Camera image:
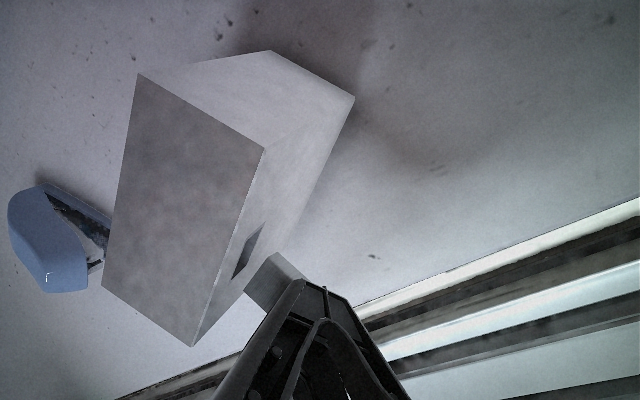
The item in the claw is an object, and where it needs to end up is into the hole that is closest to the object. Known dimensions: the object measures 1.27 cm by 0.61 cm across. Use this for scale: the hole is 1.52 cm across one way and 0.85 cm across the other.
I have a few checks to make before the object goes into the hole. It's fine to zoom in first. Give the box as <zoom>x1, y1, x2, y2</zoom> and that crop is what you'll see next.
<zoom>180, 190, 300, 310</zoom>
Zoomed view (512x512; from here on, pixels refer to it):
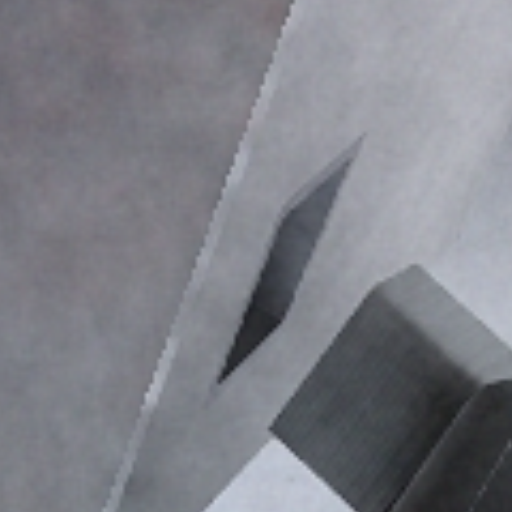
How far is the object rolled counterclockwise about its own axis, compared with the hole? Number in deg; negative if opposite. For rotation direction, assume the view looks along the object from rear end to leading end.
-15
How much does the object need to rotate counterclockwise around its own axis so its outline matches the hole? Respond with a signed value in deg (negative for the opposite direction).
15
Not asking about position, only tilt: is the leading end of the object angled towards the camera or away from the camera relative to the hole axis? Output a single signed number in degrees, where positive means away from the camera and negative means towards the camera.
1
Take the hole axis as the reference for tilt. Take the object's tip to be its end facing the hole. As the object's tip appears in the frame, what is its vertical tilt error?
Tip tilted up
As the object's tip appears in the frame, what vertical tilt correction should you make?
Tip tilted down
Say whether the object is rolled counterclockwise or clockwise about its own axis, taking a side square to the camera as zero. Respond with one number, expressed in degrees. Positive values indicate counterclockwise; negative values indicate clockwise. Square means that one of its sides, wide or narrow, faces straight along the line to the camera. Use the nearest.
30
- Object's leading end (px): (340, 347)
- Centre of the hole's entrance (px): (283, 273)
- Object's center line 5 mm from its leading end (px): (398, 400)
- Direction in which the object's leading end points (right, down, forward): [-0.75, -0.64, 0.19]
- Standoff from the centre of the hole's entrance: 5.8 mm
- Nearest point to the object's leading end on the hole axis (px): (358, 321)
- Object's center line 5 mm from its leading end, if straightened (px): (407, 389)
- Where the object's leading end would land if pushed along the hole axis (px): (265, 298)
